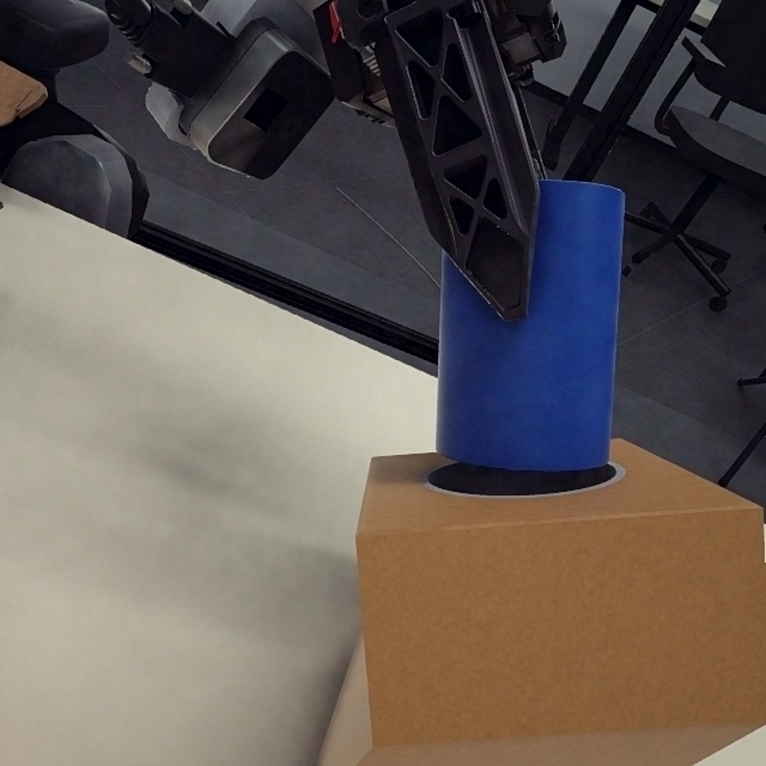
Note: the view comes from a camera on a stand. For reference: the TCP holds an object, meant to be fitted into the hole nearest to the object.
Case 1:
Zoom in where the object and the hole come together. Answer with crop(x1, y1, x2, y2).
crop(360, 270, 690, 600)
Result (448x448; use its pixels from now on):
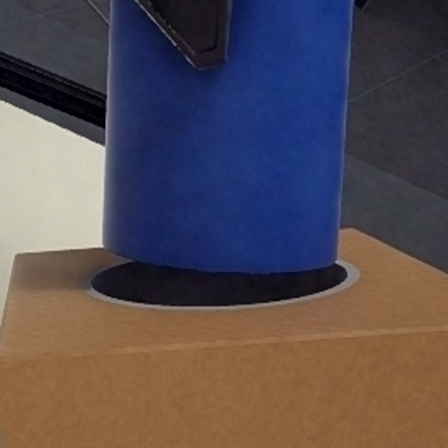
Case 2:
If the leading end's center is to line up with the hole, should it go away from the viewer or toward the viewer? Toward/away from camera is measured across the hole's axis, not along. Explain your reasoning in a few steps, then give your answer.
Leading end at [216, 248], hole at [215, 275]
Gap along the axis ≈ 5.1 mm
Pushed straight in, it lands at [218, 272]
Its miss has a component of 3.1 px away from the viewer
Scale that way ≈ 0.99 px/mm
Offset = 3.1 / 0.99 = 3.1 mm
Answer: toward
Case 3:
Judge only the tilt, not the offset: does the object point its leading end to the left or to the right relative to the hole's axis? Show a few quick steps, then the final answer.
Leading end at [216, 248]
30 mm back along its center line: [223, 110]
If it were straight, that would be at [207, 110]
The difference has a component of 15.6 px to the right
At about 4.75 px/mm, that's 15.6 / 4.75 = 3.3 mm
Its back end leans asin(3.3 / 30) = 6° that way, so its leading end points to the left
Answer: left
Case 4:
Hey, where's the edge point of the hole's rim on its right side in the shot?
[346, 270]
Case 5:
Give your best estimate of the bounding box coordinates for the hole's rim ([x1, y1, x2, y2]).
[91, 250, 347, 306]
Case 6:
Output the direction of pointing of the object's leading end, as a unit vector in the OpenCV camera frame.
[-0.03, 1.00, 0.09]
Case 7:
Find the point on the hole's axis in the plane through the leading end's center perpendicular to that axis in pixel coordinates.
[214, 251]
